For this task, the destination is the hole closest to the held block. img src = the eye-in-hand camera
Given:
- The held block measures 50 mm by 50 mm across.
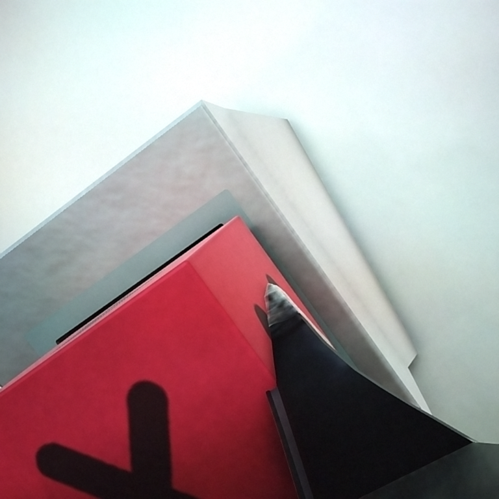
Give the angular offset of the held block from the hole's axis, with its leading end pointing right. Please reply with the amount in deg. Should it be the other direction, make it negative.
+3
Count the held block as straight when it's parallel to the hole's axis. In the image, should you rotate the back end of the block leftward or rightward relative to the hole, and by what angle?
Rightward, 3°
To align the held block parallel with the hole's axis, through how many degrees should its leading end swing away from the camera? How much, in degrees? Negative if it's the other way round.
-1
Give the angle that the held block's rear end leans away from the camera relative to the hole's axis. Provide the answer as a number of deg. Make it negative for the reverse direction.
-1
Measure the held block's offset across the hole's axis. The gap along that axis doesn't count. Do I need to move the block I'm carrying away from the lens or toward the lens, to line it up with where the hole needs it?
I need to move it away from the lens.
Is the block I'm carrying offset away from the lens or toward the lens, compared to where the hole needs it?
It's offset toward the lens.
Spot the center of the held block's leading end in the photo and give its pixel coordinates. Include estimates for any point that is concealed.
(215, 364)
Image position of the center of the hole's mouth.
(199, 367)
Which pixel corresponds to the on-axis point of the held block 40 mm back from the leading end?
(171, 460)
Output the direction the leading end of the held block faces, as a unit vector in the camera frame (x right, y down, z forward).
[0.12, -0.18, 0.98]
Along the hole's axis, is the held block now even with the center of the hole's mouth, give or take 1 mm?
no
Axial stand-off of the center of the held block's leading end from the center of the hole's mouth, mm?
5.3 mm
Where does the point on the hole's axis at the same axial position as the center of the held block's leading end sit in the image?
(196, 377)
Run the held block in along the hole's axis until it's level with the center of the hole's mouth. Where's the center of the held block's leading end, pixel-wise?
(218, 355)
